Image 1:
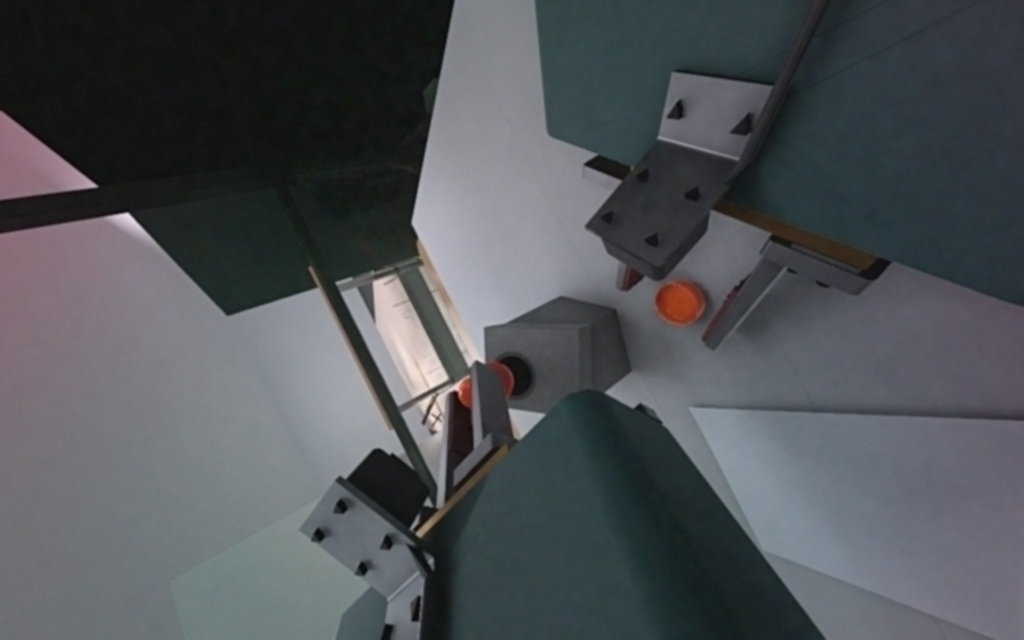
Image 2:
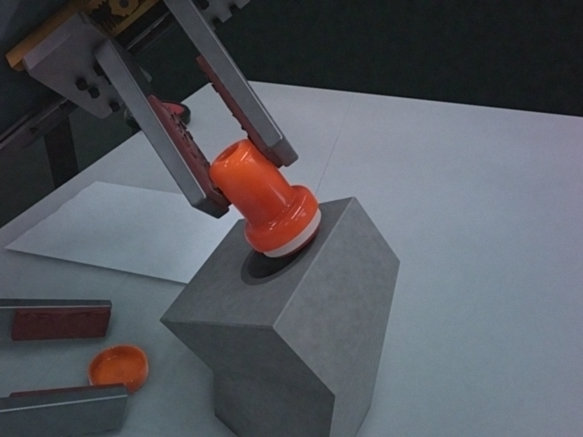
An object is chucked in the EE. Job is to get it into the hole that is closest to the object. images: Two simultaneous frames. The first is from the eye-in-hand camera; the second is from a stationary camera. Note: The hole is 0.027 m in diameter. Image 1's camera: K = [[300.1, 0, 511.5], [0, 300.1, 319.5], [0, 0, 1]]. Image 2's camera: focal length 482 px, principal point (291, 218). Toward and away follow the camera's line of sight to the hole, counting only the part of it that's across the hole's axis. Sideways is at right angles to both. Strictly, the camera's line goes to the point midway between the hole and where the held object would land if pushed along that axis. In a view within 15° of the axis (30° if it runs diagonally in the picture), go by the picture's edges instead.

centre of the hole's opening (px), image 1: (512, 375)
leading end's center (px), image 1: (499, 379)
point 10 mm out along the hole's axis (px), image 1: (505, 379)
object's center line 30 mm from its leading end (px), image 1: (474, 392)
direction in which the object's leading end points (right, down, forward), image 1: [0.44, -0.06, 0.90]
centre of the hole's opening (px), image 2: (278, 249)
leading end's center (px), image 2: (294, 235)
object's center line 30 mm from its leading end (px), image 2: (238, 166)
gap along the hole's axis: 3.0 mm
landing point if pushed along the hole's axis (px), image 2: (300, 241)
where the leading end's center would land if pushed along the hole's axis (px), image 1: (501, 378)
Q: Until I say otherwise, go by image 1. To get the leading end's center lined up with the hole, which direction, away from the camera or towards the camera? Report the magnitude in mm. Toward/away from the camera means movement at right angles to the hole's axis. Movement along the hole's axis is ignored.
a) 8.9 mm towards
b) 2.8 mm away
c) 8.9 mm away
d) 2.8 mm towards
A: a
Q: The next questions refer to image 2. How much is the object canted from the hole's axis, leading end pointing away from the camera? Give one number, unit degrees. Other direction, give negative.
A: 0
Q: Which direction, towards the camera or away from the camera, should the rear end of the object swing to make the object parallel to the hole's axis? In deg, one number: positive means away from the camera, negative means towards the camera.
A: 0
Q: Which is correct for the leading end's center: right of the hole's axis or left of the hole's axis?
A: right
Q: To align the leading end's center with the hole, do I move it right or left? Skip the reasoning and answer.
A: left
